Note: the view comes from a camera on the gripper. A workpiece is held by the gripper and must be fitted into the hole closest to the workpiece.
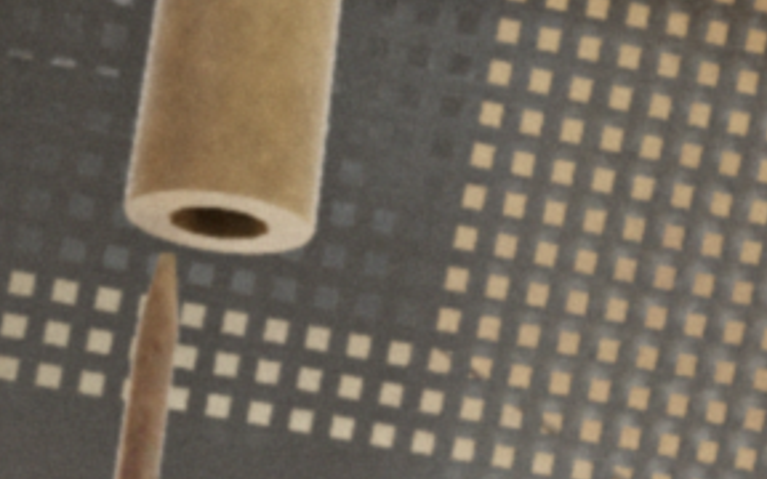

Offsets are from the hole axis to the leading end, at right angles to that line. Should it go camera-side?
Yes.
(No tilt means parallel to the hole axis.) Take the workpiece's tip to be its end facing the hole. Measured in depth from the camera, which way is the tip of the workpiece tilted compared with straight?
Away from the camera
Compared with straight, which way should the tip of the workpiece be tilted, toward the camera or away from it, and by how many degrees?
Toward the camera, 7°
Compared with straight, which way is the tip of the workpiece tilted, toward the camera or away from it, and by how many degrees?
Away from the camera, 7°
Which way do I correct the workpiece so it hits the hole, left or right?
right
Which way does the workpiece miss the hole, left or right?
left
